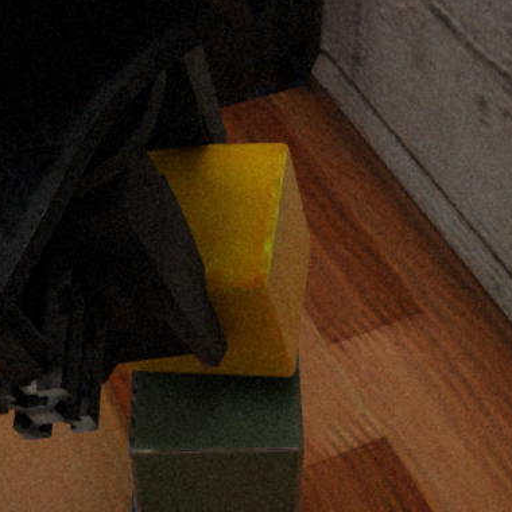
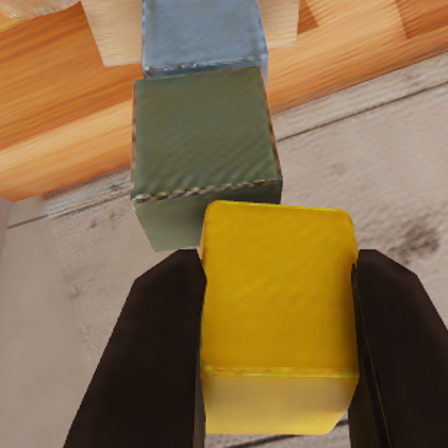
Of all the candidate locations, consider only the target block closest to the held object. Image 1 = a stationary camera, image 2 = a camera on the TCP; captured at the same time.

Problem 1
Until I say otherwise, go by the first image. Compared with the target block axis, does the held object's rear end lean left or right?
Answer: Left
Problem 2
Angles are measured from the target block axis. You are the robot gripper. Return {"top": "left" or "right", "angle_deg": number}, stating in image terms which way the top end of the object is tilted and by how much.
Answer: {"top": "left", "angle_deg": 10.5}
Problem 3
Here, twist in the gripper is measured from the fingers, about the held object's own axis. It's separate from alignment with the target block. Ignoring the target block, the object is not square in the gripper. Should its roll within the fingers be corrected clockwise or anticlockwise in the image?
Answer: Anticlockwise
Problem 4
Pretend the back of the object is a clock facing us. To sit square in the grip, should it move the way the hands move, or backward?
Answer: It should move backward, 8.4°.
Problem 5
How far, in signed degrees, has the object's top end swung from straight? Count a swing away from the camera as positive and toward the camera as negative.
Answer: -7.1°
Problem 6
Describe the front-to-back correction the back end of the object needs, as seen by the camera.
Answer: Leaning away from the camera
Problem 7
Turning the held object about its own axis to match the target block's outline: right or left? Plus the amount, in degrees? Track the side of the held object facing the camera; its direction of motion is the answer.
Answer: Right, 9.7°
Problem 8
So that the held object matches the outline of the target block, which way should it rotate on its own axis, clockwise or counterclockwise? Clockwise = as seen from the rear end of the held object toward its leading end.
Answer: Counterclockwise
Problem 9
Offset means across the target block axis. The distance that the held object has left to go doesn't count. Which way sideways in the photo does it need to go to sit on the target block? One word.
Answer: left
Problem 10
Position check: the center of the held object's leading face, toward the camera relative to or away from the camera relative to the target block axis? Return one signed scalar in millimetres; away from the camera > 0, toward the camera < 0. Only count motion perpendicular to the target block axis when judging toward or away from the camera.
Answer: 11.1
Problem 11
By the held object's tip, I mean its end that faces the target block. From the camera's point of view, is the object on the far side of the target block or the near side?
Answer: The far side
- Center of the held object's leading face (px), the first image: [222, 307]
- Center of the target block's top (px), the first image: [215, 378]
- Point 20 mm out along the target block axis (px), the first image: [212, 304]
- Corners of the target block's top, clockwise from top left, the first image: [134, 313], [297, 310], [306, 451], [126, 452]
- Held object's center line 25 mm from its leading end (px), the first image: [191, 224]
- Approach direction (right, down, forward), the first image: [0.04, 0.69, 0.73]
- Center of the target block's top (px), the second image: [212, 220]
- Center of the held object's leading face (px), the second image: [268, 242]
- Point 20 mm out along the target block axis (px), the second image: [221, 324]
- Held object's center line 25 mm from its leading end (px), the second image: [272, 379]
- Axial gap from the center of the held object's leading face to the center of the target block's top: 5.9 mm
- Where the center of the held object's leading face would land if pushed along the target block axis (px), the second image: [263, 215]
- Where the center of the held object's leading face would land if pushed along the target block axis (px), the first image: [222, 328]
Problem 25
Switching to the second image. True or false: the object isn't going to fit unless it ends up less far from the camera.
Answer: True
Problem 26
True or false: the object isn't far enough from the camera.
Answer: False
